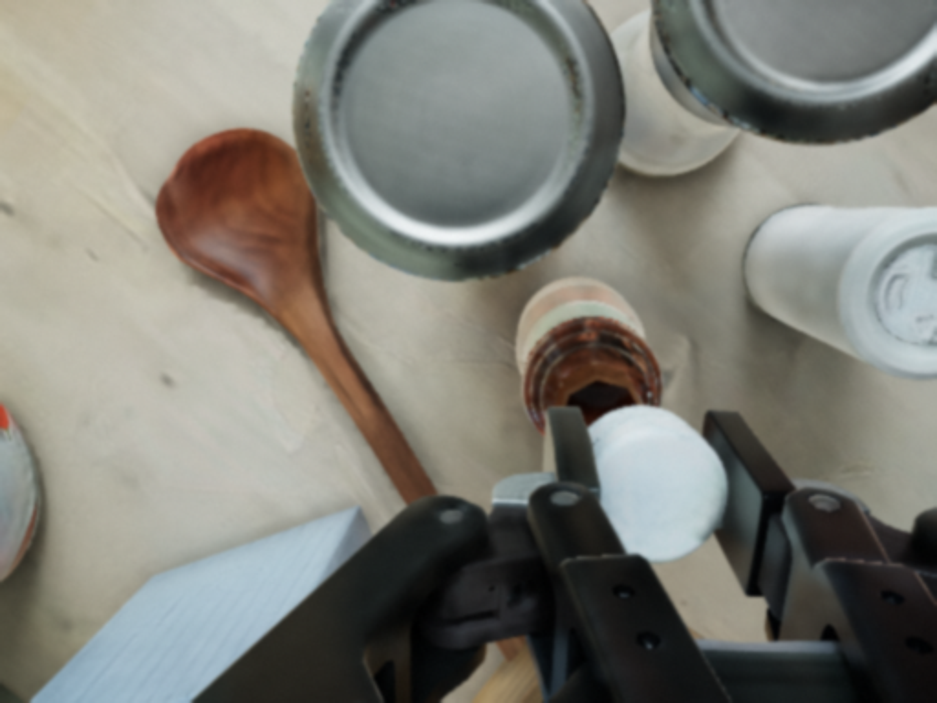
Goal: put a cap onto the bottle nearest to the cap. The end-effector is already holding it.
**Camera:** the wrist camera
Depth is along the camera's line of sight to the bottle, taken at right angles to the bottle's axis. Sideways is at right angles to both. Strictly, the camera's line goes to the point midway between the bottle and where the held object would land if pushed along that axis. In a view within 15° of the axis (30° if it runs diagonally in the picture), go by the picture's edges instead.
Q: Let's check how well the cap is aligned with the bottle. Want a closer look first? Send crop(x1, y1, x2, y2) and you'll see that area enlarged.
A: crop(500, 320, 780, 600)
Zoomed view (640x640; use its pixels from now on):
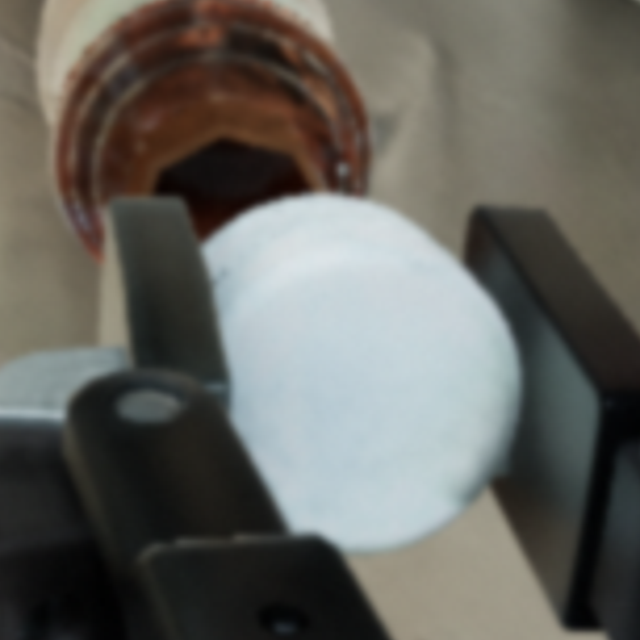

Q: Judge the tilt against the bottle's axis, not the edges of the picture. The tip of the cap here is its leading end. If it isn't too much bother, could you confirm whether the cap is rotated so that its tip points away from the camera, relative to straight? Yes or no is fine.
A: Yes

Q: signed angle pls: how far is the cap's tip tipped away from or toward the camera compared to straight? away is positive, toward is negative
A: +2°

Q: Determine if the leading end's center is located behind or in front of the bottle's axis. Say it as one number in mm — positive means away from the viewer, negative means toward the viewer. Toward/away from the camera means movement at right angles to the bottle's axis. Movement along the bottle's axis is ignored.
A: 3

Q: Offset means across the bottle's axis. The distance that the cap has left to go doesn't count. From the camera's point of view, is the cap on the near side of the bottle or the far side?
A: The far side.

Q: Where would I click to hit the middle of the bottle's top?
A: [233, 226]

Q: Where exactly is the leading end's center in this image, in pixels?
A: [315, 345]

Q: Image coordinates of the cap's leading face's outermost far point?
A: [364, 485]

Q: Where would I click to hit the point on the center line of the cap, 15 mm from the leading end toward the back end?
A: [350, 391]

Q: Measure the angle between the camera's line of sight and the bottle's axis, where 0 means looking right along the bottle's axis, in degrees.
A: 16

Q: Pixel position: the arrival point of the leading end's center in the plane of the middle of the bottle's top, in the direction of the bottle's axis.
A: [275, 240]

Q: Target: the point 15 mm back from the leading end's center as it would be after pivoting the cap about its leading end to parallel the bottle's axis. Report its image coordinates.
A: [337, 402]

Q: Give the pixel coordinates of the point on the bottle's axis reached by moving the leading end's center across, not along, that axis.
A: [264, 328]

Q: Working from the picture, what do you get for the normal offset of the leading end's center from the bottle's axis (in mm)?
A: 5
